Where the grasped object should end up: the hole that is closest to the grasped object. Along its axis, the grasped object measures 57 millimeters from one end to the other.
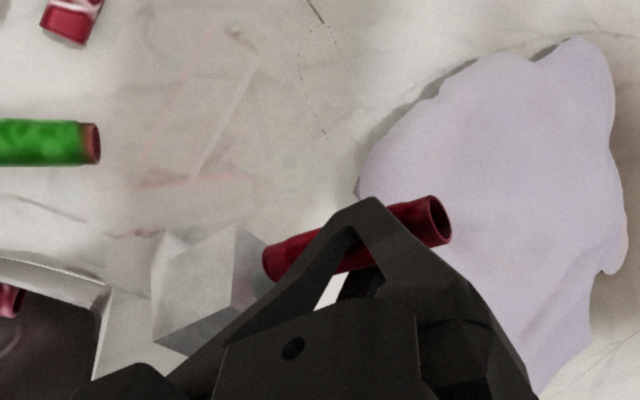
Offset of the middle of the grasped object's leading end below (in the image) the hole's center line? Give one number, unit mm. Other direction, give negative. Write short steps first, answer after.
Leading end at x=276, y=265, hole at x=268, y=291
Gap along the axis ≈ 5.4 mm
Pushed straight in, it lands at x=264, y=271
Its miss has a component of 19.8 px toward the top of the picture
Scale that way ≈ 3.09 px/mm
Offset = 19.8 / 3.09 = 6.4 mm
=> -6.4
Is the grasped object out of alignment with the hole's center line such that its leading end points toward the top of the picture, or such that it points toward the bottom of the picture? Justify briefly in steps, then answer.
Leading end at x=276, y=265
50 mm back along its center line: x=415, y=226
If it were straight, that would be at x=412, y=199
The difference has a component of 25.2 px toward the bottom of the picture
At about 3.64 px/mm, that's 25.2 / 3.64 = 6.9 mm
Its tail end leans asin(6.9 / 50) = 8° that way, so its leading end points toward the top of the picture
=> Up
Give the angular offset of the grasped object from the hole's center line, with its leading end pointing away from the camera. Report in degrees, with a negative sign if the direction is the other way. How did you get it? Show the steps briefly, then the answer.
If it were straight, the grasped object would be seen about 57° from end-on
It's seen about 51° from end-on
Its tail end leans 57 - 51 = 6° nearer to the camera, so its leading end points further from the camera
=> 6
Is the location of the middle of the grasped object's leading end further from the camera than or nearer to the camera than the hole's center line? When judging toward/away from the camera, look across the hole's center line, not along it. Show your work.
Leading end at x=276, y=265, hole at x=268, y=291
Gap along the axis ≈ 5.4 mm
Pushed straight in, it lands at x=264, y=271
Its miss has a component of 3.8 px further from the camera
Scale that way ≈ 1.77 px/mm
Offset = 3.8 / 1.77 = 2.1 mm
=> Further
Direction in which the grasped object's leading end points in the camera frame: [-0.80, 0.28, 0.53]
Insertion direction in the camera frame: [-0.80, 0.42, 0.43]
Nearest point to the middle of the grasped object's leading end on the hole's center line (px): x=281, y=285
